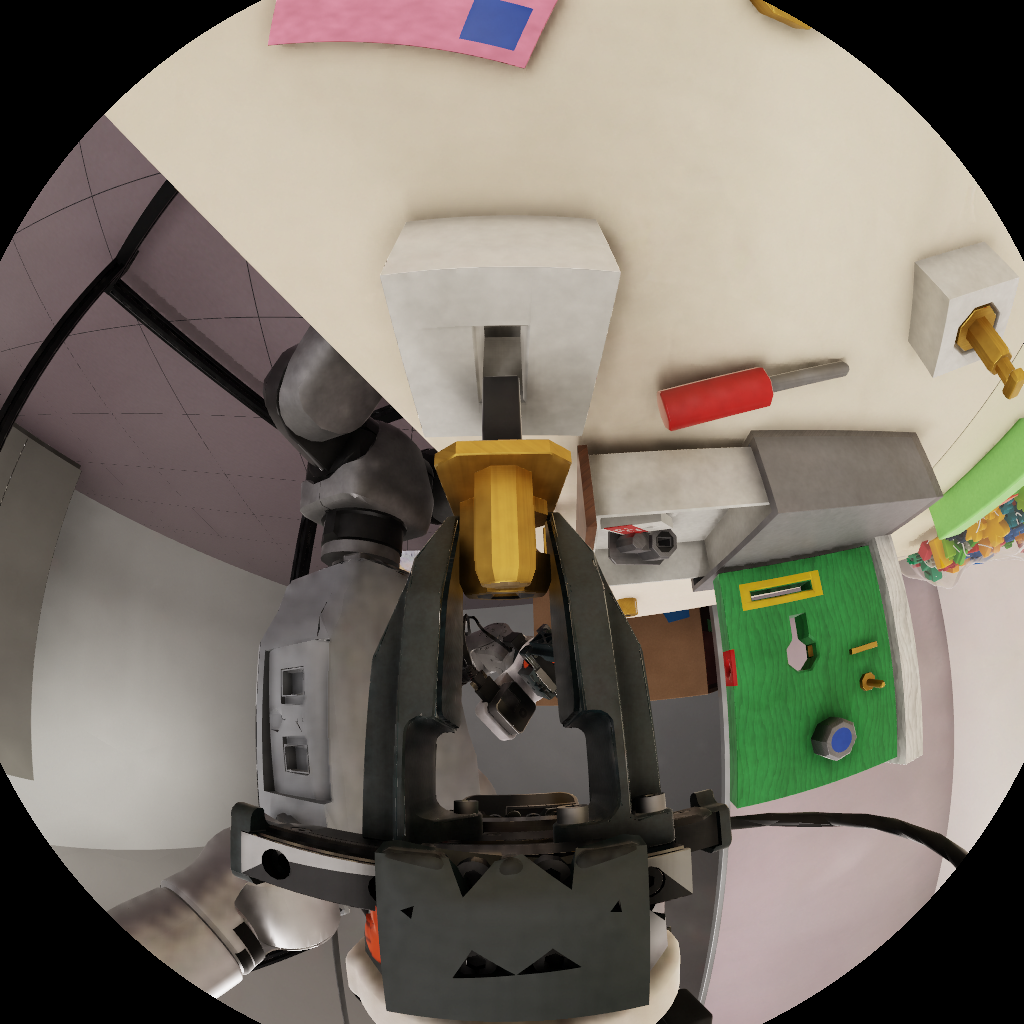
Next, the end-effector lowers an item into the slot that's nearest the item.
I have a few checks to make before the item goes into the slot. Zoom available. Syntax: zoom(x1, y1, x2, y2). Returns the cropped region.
zoom(210, 260, 650, 700)
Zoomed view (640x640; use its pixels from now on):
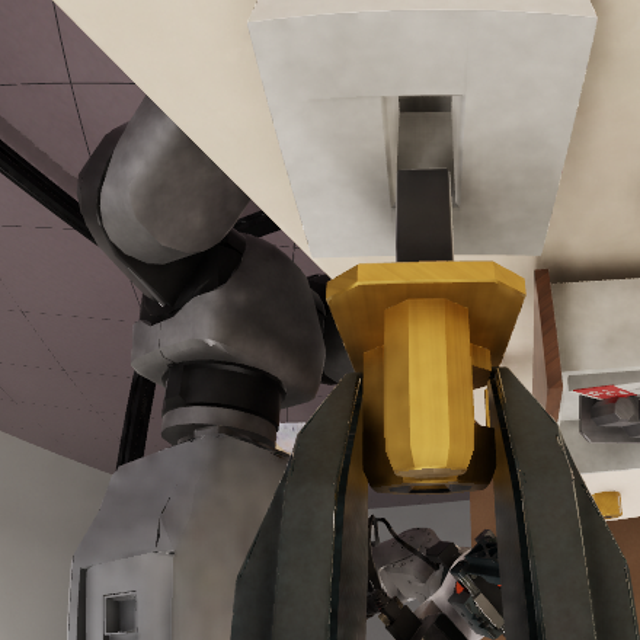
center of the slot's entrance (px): (424,156)
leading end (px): (423,204)
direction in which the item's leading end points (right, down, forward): [-0.03, -0.95, 0.32]
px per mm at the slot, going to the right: 5.1
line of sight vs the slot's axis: 43 deg
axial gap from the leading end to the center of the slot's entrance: 0.4 cm
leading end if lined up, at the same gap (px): (424,169)
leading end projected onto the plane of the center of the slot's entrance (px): (423,192)
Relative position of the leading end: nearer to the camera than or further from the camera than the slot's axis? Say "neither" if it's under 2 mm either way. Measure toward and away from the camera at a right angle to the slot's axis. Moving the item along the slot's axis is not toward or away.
further
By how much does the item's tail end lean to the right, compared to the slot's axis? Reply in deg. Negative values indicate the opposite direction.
1
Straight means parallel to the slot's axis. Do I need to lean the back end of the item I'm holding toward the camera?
Yes.
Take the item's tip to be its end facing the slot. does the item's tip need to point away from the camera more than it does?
yes
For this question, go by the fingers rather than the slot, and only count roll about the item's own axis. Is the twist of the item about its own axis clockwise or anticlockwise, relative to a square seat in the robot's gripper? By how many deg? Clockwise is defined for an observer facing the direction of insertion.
1 deg clockwise
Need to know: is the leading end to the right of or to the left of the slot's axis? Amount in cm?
0.0 cm
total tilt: 7 deg
